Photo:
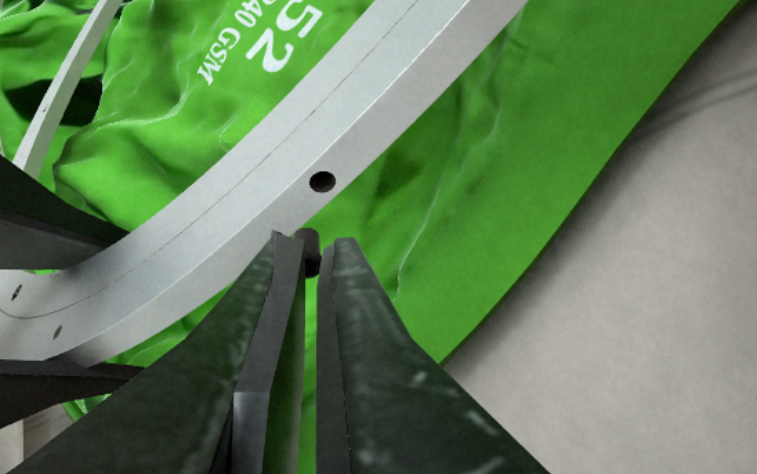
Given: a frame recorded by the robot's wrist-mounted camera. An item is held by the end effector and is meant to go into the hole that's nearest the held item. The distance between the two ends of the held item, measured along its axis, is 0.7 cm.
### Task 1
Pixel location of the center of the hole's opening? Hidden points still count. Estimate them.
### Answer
(322, 182)
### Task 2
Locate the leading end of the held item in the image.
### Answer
(306, 237)
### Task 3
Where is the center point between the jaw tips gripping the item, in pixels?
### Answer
(309, 230)
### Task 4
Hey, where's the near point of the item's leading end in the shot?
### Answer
(304, 227)
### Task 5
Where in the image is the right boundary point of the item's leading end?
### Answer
(319, 236)
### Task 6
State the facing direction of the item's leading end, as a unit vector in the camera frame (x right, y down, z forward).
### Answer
[-0.03, -0.62, 0.78]
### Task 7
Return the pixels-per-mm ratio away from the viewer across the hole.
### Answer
4.8
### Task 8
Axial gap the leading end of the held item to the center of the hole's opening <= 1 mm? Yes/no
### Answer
No
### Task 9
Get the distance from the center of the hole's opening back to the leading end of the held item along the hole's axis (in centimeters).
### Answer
1.2
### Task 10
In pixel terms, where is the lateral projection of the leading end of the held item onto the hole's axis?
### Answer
(329, 227)
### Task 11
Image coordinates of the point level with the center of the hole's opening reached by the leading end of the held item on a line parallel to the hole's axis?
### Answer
(301, 192)
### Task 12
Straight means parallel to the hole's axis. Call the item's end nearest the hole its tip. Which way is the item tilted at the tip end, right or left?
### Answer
Right
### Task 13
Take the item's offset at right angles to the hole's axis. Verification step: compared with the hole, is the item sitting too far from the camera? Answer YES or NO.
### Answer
YES
